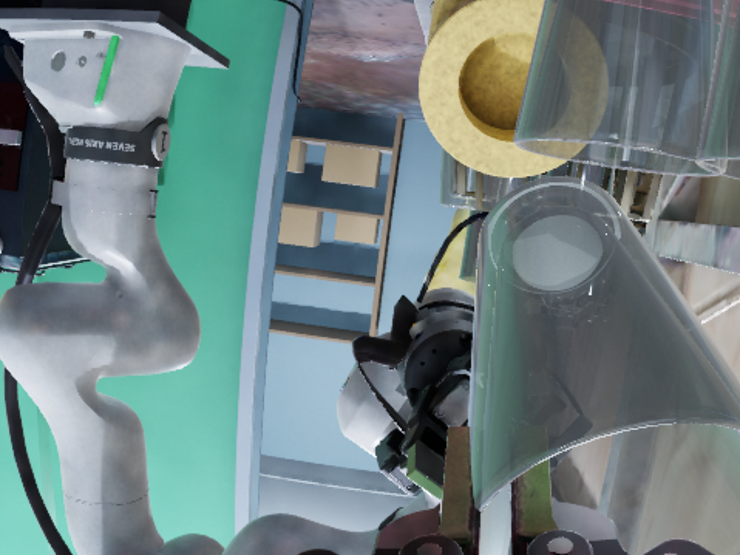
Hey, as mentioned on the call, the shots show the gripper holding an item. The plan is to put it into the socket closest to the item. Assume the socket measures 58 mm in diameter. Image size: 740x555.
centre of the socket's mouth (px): (514, 88)
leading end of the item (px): (553, 242)
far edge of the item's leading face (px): (570, 299)
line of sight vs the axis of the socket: 13°
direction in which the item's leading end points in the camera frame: [-0.06, -0.53, 0.84]
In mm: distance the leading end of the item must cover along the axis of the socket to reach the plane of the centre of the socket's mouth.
Hard to tell when looking along the axis: about 107 to 142 mm. A look from the side would help.
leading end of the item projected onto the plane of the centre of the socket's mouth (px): (525, 142)
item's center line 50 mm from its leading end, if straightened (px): (573, 316)
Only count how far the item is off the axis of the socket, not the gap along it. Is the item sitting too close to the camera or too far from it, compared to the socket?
Too far
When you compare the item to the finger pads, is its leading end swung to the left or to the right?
left
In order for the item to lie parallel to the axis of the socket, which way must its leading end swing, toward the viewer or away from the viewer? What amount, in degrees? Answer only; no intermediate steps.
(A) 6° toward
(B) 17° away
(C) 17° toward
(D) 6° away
D
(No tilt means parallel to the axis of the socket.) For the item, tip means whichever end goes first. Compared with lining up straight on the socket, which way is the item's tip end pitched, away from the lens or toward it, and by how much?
Toward the lens, 6°
